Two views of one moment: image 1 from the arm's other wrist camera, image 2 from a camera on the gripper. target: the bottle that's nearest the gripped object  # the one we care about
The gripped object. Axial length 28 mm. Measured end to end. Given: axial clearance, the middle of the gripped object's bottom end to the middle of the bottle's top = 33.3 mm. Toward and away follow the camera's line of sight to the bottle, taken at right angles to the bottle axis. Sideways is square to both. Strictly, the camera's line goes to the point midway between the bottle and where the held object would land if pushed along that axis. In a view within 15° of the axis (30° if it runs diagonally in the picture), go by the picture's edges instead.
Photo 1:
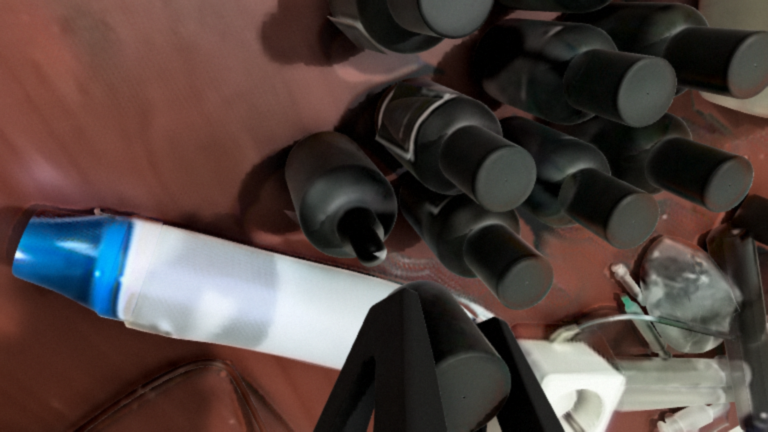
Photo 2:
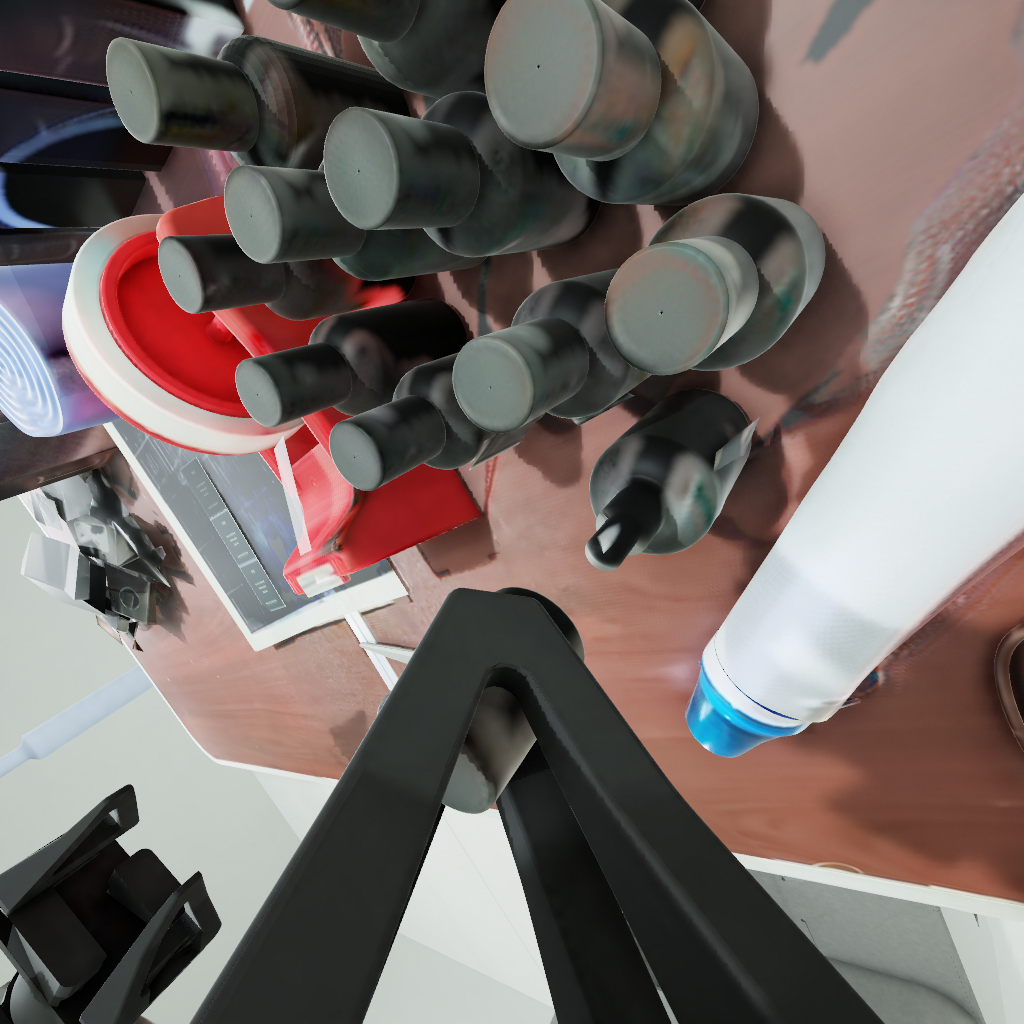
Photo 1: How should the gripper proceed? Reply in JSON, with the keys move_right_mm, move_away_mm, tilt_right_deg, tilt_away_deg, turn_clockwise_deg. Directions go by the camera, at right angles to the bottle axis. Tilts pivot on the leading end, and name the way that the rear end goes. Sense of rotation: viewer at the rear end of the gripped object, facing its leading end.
{"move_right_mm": -1.6, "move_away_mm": -1.7, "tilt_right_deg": -1, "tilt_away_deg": 0, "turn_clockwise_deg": 0}
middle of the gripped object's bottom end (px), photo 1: (415, 316)
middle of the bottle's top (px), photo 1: (372, 253)
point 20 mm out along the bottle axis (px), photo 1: (391, 287)
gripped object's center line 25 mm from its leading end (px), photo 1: (457, 386)
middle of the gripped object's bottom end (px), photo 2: (532, 635)
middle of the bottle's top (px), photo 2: (603, 554)
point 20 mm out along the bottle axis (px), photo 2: (563, 603)
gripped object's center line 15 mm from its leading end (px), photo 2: (485, 692)
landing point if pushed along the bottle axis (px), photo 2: (605, 546)
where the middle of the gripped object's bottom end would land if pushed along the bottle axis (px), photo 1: (379, 254)
